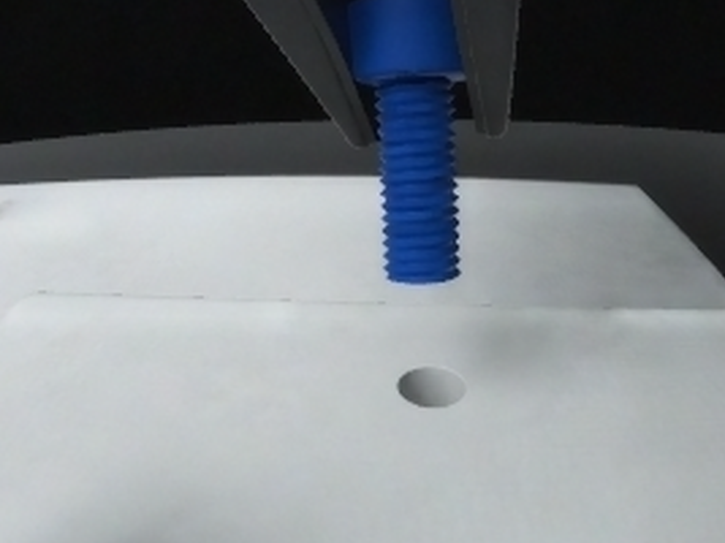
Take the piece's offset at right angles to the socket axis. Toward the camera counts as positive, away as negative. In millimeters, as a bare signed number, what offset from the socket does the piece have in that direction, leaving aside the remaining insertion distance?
8.5
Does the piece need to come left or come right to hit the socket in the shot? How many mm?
Right, 1.9 mm
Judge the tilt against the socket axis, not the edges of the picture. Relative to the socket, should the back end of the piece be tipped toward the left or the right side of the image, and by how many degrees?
Toward the right side, 4 degrees
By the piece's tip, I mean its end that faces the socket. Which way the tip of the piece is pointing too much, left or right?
It points too much to the right.
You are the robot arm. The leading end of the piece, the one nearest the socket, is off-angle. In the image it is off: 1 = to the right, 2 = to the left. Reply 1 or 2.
1
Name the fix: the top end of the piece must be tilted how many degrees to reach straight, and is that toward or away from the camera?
14 degrees toward the camera
